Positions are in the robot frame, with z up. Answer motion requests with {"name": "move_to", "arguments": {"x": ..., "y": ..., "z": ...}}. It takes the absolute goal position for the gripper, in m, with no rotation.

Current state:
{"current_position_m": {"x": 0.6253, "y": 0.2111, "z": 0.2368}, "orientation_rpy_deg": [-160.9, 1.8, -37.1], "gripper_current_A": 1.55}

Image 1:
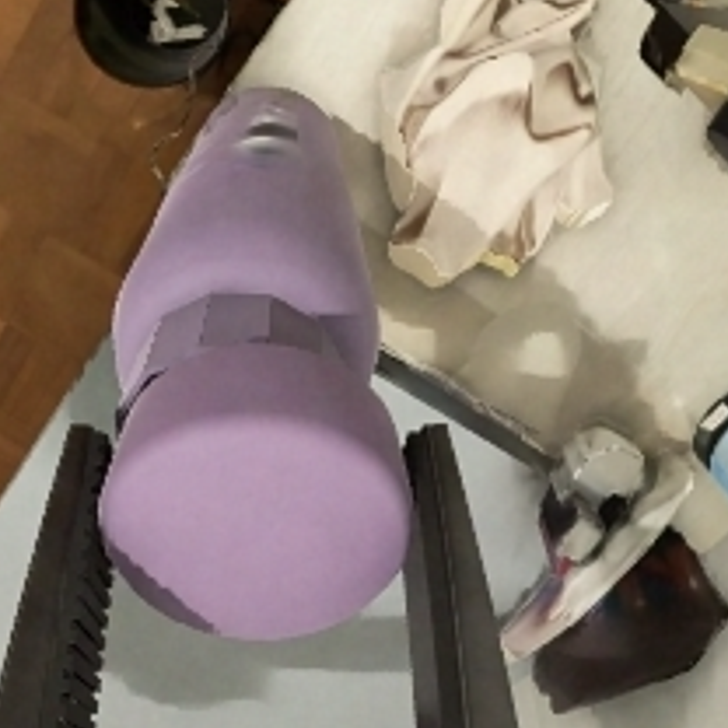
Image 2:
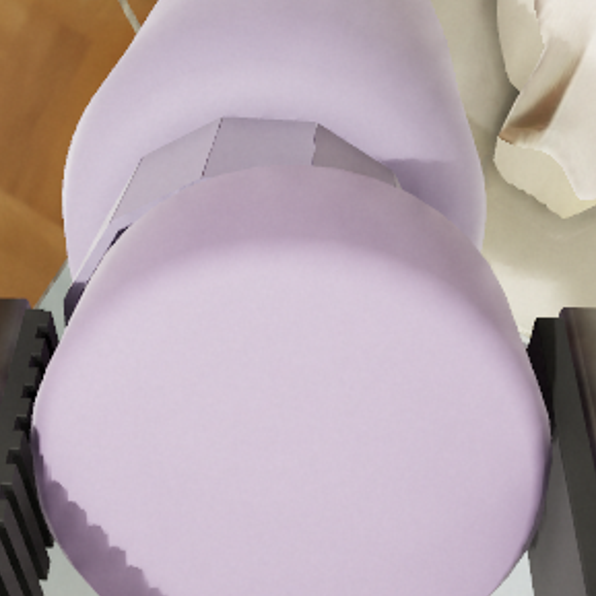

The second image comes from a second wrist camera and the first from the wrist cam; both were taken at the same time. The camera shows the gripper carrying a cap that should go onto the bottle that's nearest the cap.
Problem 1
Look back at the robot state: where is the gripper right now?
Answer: {"x": 0.6253, "y": 0.2111, "z": 0.2368}
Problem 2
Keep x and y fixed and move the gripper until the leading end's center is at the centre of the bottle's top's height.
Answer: {"name": "move_to", "arguments": {"x": 0.6253, "y": 0.2111, "z": 0.2336}}
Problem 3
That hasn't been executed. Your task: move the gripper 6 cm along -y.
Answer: {"name": "move_to", "arguments": {"x": 0.6253, "y": 0.1511, "z": 0.2368}}
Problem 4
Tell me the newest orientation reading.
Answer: [-160.9, 1.8, -37.1]
